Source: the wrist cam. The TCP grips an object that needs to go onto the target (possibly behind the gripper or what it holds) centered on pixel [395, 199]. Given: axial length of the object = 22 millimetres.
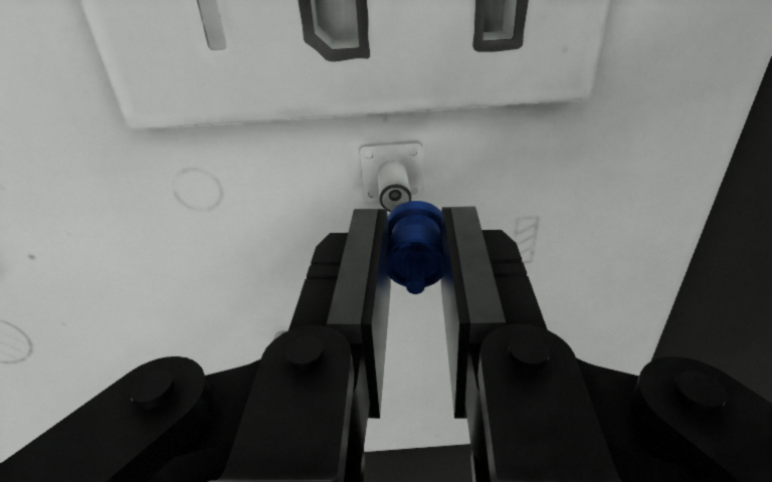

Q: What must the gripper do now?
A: Tilt the object's rear end 5.8° right, pivoting on its leading end. Move the object 4 mm left and 1 mm to the near side. Then slide it straight on.
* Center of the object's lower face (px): (416, 225)
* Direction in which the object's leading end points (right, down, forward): [0.05, -0.59, 0.81]
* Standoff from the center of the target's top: 13 mm
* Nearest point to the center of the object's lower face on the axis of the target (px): (399, 225)
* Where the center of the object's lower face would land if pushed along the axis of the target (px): (410, 199)
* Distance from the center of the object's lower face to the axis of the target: 4 mm
